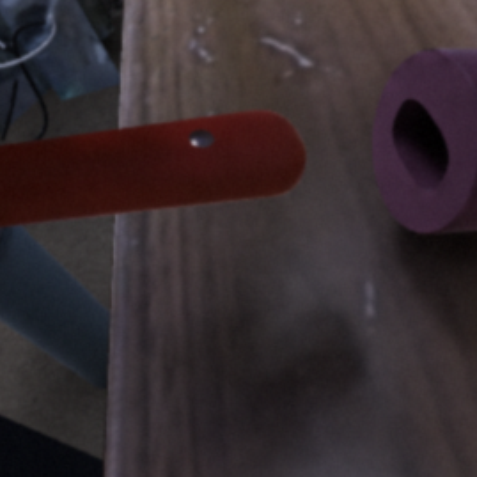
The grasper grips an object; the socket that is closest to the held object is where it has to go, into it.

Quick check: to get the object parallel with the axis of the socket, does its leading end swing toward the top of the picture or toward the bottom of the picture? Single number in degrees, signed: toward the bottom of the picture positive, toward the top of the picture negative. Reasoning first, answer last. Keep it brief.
Leading end at [299, 148]
30 mm back along its center line: [134, 167]
If it were straight, that would be at [133, 155]
The difference has a component of 12.0 px toward the bottom of the picture
At about 6.0 px/mm, that's 12.0 / 6.0 = 2.0 mm
Its back end leans asin(2.0 / 30) = 4° that way, so its leading end points toward the top of the picture
=> +4

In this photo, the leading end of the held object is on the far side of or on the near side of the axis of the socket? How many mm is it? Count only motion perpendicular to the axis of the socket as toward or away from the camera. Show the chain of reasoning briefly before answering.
Leading end at [299, 148], socket at [418, 144]
Gap along the axis ≈ 23.0 mm
Pushed straight in, it lands at [413, 143]
Its miss has a component of 5.1 px to the far side
Scale that way ≈ 3.16 px/mm
Offset = 5.1 / 3.16 = 1.6 mm
=> far side, 1.6 mm

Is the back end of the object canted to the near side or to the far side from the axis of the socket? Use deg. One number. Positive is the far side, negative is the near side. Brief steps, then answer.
If it were straight, the object would be seen about 66° from end-on
It's seen about 67° from end-on
Its back end leans 67 - 66 = 1° to the far side, so its leading end points to the near side
=> +1
